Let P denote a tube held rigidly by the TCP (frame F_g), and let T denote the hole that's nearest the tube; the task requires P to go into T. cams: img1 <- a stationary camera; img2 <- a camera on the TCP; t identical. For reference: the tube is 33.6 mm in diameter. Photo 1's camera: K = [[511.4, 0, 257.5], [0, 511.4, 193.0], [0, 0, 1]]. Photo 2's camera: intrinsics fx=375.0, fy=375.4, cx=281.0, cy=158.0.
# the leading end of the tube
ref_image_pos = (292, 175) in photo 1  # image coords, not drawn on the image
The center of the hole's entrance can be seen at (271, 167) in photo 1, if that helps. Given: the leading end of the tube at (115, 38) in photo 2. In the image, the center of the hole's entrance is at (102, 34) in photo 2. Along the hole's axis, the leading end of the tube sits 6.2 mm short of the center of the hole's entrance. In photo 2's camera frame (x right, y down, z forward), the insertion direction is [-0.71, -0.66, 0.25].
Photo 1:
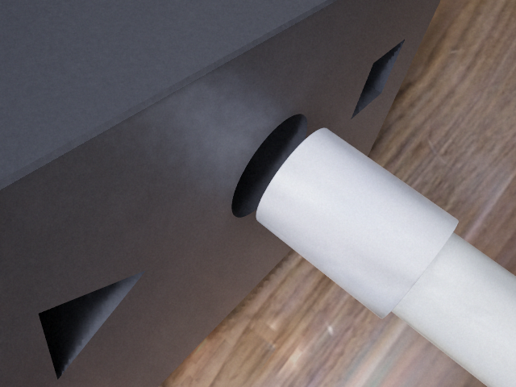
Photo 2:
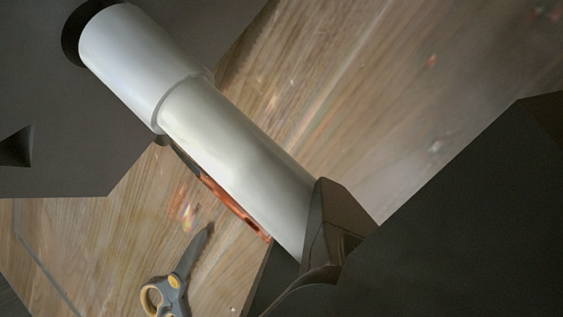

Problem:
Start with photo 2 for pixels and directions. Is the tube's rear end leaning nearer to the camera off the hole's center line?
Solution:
No

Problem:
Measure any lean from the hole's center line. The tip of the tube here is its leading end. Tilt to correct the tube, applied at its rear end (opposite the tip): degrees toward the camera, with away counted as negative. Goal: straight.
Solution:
3.5°

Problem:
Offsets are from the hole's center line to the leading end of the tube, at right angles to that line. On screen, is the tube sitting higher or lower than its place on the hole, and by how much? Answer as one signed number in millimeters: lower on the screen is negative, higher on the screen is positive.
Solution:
+2.5 mm

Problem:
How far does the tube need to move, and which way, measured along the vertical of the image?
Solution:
2.5 mm toward the bottom
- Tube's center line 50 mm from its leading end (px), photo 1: (438, 284)
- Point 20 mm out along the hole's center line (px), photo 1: (326, 205)
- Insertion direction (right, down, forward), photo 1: [-0.78, -0.55, 0.31]
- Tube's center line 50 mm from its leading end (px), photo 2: (194, 113)
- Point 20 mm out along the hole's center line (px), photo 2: (130, 61)
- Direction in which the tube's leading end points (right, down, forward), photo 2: [-0.72, -0.66, 0.18]
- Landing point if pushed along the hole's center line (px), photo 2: (106, 30)
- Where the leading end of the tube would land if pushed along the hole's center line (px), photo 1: (275, 164)
